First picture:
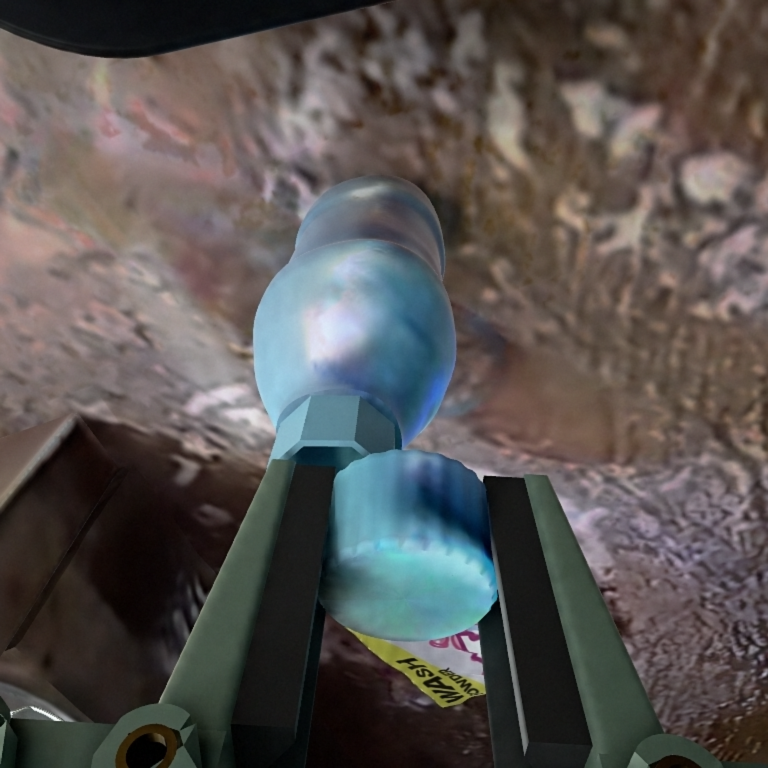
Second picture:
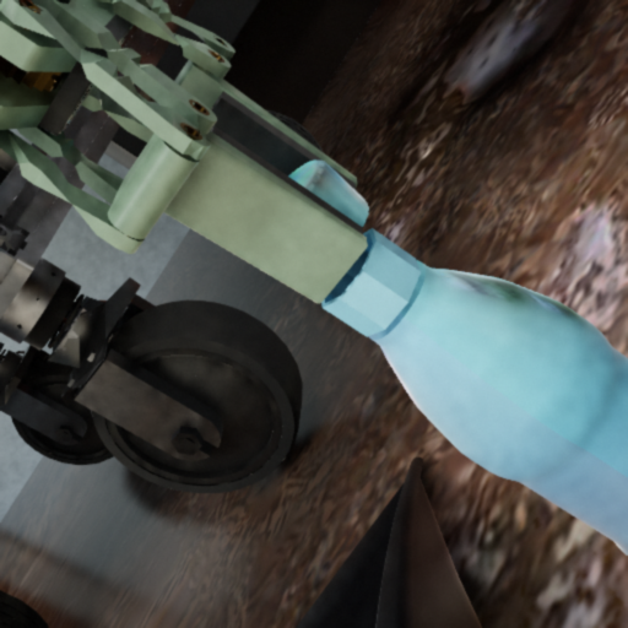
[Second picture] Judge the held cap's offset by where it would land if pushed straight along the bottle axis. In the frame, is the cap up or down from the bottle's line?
It's up from the line in the frame.
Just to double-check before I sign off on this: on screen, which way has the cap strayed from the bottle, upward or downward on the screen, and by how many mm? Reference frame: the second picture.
Upward, 3.5 mm
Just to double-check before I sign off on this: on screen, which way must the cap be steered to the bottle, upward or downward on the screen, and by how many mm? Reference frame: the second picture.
Downward, 3.5 mm
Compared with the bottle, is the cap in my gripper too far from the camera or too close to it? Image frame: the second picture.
It's too far from the camera.
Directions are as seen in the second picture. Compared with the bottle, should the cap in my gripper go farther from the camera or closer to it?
It should go closer to the camera.
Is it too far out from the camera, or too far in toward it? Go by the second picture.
Too far out from the camera, 14.7 mm.
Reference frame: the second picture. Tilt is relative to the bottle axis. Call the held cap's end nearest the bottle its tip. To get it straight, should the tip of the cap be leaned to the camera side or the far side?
Lean it 3° to the camera side.
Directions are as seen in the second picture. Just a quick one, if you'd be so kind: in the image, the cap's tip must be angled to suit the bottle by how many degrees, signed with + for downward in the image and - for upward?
-9°
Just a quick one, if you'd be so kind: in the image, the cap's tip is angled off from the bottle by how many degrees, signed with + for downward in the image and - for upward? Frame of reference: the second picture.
+9°
